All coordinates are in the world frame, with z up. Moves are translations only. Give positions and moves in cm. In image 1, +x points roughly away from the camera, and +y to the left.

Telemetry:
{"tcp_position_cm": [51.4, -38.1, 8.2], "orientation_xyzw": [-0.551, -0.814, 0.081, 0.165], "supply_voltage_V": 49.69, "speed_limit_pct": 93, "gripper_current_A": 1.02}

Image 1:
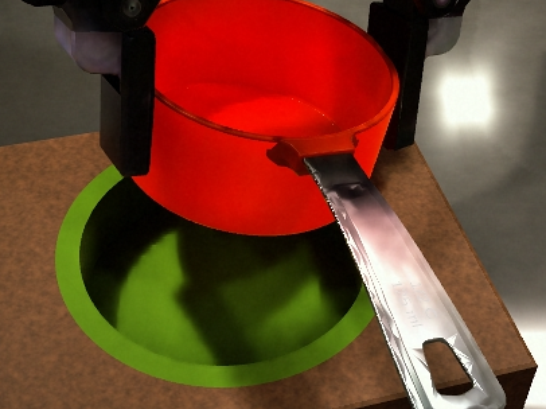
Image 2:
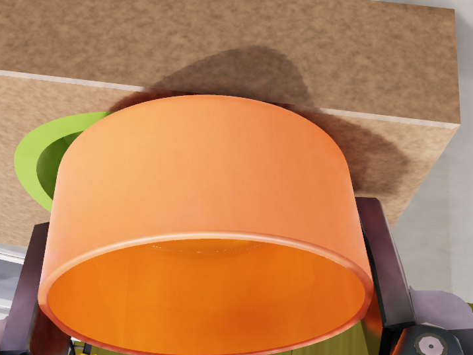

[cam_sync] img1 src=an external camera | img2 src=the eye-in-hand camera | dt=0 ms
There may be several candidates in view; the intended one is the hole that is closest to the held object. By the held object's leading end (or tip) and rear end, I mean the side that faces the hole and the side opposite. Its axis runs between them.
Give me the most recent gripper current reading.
1.02 A
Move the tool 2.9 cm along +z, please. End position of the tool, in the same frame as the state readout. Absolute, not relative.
[51.4, -38.1, 11.1]
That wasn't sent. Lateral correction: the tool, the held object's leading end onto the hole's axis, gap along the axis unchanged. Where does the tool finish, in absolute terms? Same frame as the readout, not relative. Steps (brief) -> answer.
Now at [51.4, -38.1, 8.2]
Move by [-2.8, 0.6, 0.0]
x: 51.4 - 2.8 = 48.6
y: -38.1 + 0.6 = -37.5
z: 8.2 + 0.0 = 8.2
So: [48.6, -37.5, 8.2]
